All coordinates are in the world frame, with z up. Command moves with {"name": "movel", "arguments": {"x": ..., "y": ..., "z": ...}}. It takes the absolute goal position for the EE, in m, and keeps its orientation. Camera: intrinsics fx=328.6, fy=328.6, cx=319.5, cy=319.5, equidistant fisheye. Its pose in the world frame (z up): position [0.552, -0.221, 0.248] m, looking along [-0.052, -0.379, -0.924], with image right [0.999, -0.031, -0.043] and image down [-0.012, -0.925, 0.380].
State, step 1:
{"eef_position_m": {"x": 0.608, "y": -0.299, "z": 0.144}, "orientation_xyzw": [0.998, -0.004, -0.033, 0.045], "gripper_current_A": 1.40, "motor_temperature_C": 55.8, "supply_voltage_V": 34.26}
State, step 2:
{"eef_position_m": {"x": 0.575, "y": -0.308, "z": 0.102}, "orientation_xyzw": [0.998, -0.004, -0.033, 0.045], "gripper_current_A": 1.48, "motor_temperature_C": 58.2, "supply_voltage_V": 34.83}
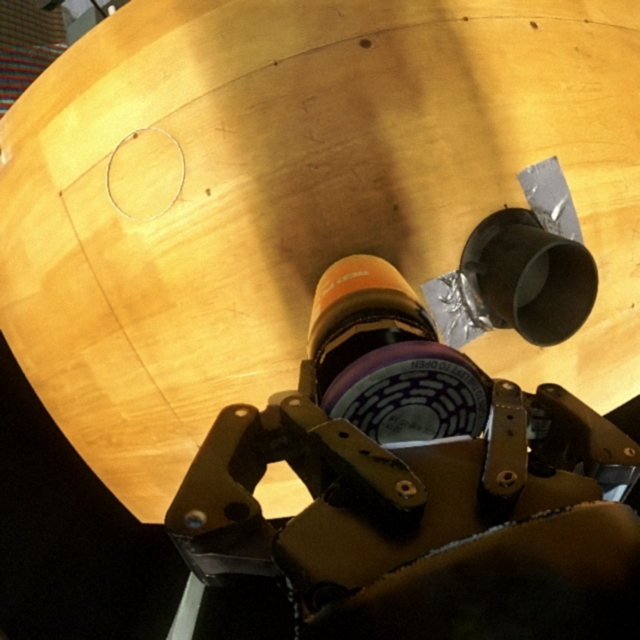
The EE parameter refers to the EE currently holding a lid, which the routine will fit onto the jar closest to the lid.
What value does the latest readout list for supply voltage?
34.83 V
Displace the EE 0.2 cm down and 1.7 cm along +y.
{"name": "movel", "arguments": {"x": 0.575, "y": -0.291, "z": 0.100}}
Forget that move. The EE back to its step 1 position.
{"name": "movel", "arguments": {"x": 0.608, "y": -0.299, "z": 0.144}}
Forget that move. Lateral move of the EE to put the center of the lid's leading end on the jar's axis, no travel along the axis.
{"name": "movel", "arguments": {"x": 0.569, "y": -0.307, "z": 0.102}}
